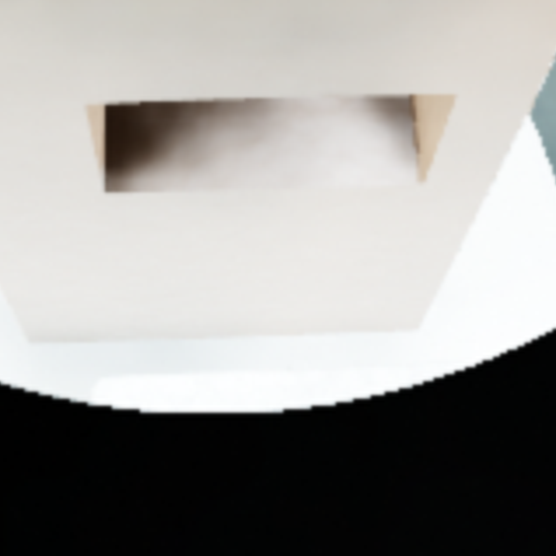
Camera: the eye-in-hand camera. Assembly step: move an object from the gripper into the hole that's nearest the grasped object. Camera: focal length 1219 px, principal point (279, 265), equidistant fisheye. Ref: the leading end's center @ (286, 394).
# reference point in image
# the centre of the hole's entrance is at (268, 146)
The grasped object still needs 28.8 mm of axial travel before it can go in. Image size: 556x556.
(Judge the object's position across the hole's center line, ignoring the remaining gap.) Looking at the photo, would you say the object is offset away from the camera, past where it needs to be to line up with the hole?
No
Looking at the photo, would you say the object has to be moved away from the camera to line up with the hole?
Yes
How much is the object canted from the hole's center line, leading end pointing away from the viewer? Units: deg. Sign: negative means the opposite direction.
-1
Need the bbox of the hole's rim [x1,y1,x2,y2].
[84, 93, 457, 194]
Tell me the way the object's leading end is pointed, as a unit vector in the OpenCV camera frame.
[-0.05, -0.94, 0.34]
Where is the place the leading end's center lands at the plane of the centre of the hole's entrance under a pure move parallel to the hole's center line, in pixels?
(271, 132)
